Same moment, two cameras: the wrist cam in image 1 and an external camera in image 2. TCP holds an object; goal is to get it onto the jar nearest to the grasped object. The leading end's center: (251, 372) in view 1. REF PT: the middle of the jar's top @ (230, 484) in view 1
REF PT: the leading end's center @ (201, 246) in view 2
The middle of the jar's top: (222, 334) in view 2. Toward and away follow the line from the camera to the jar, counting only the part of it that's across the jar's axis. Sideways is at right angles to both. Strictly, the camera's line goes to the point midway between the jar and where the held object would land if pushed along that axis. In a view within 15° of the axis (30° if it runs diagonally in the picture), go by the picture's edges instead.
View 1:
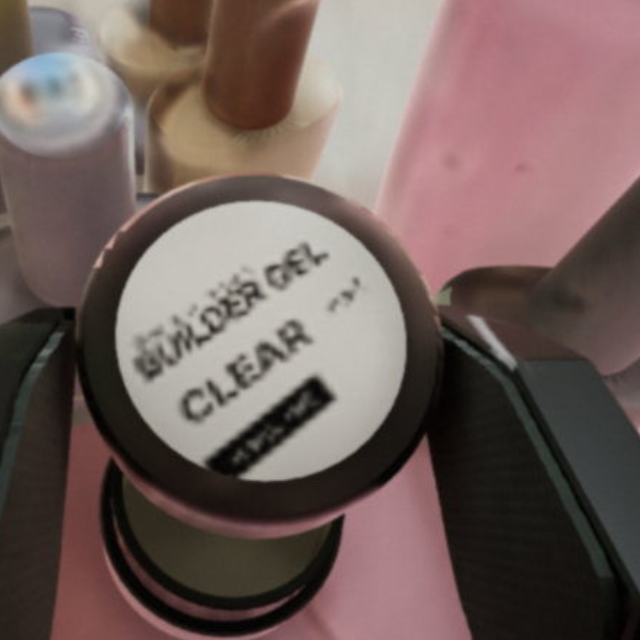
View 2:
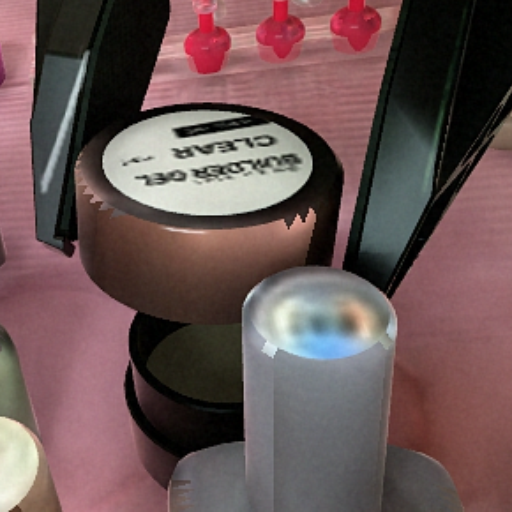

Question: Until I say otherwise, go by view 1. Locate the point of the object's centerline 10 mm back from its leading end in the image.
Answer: (258, 349)
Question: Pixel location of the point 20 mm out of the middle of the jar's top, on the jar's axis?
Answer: (248, 443)
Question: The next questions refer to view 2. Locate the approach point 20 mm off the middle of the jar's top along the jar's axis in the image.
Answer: (215, 248)
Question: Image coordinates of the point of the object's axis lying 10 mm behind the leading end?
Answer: (202, 190)
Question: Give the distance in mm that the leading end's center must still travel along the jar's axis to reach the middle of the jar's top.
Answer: 26.2 mm
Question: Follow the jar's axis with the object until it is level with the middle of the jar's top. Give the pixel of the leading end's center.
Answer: (212, 362)
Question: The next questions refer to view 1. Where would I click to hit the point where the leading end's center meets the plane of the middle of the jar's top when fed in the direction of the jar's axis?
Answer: (226, 438)
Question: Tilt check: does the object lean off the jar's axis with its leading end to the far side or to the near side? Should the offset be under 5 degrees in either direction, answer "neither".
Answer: far side
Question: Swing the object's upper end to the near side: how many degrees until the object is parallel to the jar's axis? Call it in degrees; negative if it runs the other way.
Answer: -7
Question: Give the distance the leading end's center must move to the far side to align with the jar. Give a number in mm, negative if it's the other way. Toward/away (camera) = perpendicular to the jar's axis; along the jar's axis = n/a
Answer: -5.9
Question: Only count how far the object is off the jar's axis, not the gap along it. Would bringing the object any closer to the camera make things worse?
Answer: No
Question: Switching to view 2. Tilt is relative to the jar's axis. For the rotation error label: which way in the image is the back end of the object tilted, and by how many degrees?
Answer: Right, 5°
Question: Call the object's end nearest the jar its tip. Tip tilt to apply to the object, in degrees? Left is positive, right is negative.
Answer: -5°
